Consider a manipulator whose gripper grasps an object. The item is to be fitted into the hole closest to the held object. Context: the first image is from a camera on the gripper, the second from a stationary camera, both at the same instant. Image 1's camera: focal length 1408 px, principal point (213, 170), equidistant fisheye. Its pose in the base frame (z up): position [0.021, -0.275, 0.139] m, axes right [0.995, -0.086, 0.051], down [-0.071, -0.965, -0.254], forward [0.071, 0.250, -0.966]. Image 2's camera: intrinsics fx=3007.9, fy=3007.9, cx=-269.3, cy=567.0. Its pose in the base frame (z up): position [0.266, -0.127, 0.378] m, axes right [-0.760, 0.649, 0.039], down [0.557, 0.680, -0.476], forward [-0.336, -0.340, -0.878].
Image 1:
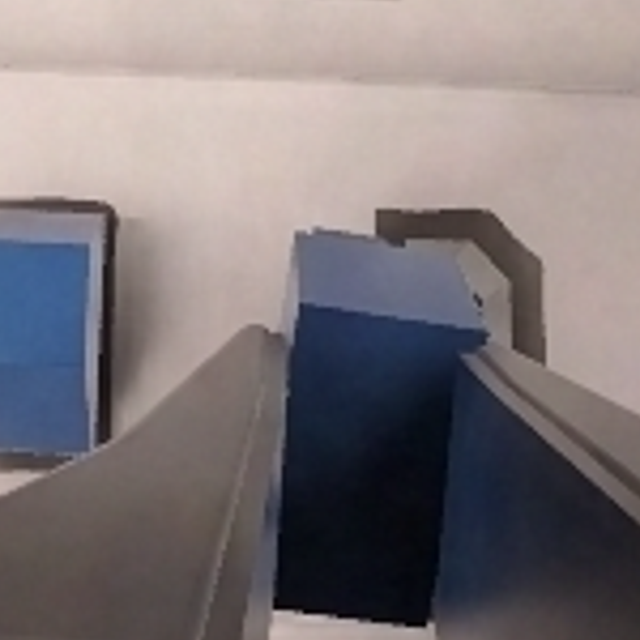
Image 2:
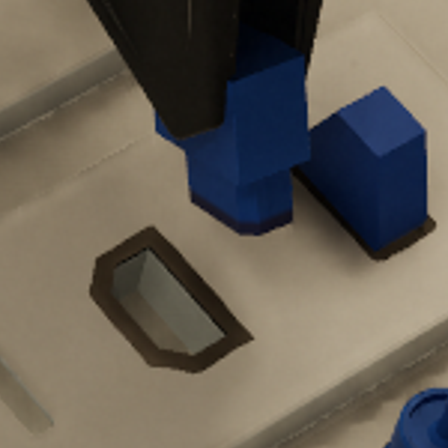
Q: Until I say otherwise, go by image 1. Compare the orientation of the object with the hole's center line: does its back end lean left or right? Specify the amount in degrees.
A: 5° left
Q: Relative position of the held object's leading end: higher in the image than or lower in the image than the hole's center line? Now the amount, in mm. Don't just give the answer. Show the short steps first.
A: Leading end at (344, 333), hole at (459, 338)
Gap along the axis ≈ 12.6 mm
Pushed straight in, it lands at (324, 353)
Its miss has a component of 14.4 px down in the image
Scale that way ≈ 11.07 px/mm
Offset = 14.4 / 11.07 = 1.3 mm
=> 1.3 mm lower
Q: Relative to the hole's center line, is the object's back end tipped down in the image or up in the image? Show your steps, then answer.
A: Leading end at (344, 333)
20 mm back along its center line: (359, 432)
If it were straight, that would be at (387, 290)
The difference has a component of 138.1 px down in the image
At about 14.93 px/mm, that's 138.1 / 14.93 = 9.2 mm
Its back end leans asin(9.2 / 20) = 27° that way, so its leading end points up in the image
=> Down
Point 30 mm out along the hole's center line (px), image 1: (554, 278)
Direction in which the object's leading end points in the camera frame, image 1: [0.04, -0.22, 0.97]
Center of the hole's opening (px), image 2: (162, 305)
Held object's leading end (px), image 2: (237, 209)
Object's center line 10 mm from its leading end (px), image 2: (232, 147)
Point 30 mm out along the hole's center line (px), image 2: (198, 183)
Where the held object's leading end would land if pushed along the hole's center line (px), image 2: (221, 259)
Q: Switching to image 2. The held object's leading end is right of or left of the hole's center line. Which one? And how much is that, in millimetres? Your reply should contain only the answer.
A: 6.2 mm right
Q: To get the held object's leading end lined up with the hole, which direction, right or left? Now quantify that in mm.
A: 6.2 mm left
